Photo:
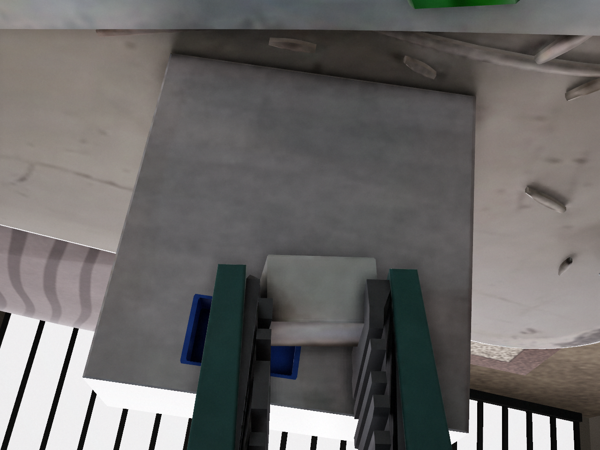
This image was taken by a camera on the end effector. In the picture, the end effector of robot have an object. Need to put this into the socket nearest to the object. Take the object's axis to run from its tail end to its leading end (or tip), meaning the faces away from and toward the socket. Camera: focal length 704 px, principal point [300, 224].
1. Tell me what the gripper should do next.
Tilt the object's tail end 4 deg toward the viewer, pivoting on its leading end. Turn it 8 deg clockwise, as seen from its tail end. Shift the object 0.0118 m to the left and 0.0020 m away from the viewer. Then push it straight in.

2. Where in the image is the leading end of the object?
[314, 314]

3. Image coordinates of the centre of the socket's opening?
[244, 335]

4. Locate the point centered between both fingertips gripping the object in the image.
[313, 315]

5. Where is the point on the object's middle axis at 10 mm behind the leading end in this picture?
[320, 288]

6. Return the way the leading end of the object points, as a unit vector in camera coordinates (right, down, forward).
[-0.07, 0.50, 0.86]

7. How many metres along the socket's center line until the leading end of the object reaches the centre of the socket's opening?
0.0211 m

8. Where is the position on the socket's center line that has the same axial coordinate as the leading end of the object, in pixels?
[242, 296]

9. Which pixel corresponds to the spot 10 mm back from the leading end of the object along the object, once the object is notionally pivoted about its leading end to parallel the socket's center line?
[319, 292]

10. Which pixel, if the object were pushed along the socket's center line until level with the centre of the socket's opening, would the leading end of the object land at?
[305, 351]
